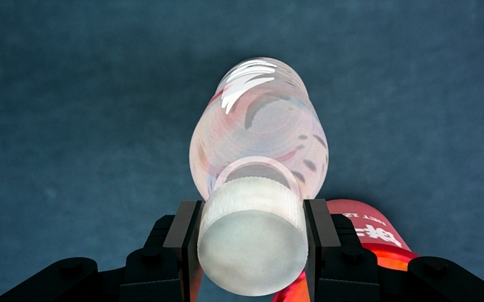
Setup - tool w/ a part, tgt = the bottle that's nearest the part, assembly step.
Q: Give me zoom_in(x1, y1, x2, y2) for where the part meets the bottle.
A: zoom_in(170, 92, 380, 302)
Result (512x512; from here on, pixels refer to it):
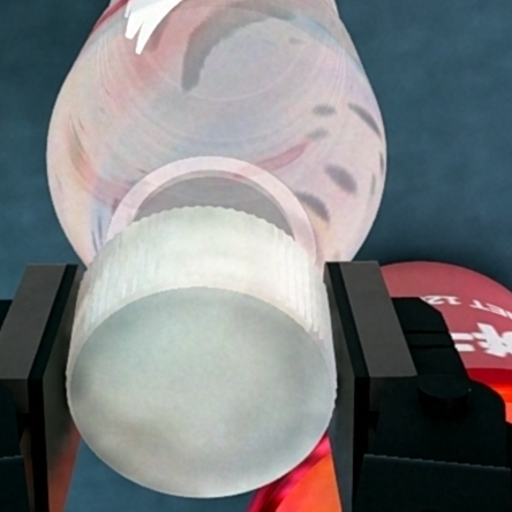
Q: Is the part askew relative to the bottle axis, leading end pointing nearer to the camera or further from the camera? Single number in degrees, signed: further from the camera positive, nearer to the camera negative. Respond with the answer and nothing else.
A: -11
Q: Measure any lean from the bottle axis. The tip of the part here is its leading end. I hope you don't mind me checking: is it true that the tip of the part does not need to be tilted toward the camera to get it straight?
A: Yes
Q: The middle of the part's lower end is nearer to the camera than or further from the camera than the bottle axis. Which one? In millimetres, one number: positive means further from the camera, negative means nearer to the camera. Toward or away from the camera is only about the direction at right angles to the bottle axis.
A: -3.2
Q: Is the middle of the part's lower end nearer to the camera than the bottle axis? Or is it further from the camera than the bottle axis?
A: Nearer
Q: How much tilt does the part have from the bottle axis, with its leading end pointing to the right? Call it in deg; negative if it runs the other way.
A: -1
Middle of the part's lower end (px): (202, 313)
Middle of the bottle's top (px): (210, 258)
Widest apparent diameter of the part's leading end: 253 px
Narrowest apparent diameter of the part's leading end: 210 px
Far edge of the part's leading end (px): (196, 414)
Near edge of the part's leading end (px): (209, 203)
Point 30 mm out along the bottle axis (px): (205, 340)
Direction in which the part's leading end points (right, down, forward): [0.03, -0.45, 0.89]
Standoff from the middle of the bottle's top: 28.7 mm
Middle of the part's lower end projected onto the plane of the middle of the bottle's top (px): (207, 238)
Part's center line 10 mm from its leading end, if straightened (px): (200, 346)
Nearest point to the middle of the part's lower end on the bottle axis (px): (205, 336)
